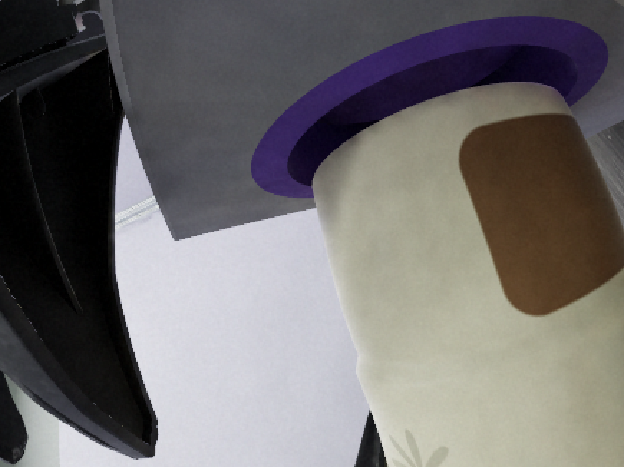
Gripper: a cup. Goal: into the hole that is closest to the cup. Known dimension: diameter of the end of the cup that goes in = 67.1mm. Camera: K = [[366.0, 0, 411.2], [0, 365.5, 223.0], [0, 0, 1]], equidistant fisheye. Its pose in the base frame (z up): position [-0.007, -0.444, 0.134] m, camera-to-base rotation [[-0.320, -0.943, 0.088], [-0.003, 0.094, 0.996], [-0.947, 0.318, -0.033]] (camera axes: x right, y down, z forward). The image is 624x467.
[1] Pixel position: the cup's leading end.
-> (439, 141)
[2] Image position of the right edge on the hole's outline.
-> (573, 87)
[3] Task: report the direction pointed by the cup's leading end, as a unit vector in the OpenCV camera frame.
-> [-0.31, -0.95, 0.09]
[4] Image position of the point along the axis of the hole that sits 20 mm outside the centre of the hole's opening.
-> (466, 212)
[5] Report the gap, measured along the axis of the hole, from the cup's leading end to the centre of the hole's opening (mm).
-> 1.0 mm
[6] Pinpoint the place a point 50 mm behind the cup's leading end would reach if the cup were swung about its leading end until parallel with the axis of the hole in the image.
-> (505, 334)
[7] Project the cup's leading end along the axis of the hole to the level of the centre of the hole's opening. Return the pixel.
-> (438, 138)
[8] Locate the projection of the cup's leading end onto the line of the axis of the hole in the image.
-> (439, 136)
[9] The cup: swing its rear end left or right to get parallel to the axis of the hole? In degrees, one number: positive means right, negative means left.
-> +1
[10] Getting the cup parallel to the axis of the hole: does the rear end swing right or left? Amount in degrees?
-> right, 1°
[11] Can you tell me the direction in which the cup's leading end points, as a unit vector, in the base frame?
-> [1.00, 0.00, -0.01]
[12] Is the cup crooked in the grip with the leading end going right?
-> no
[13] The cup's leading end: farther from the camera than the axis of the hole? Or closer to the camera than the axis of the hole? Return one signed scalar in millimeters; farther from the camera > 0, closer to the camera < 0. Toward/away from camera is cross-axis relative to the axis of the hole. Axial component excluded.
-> +4.3
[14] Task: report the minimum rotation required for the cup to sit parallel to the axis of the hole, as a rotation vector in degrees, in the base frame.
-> [0, -1, 0]
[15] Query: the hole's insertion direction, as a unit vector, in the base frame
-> [1.00, 0.00, 0.00]
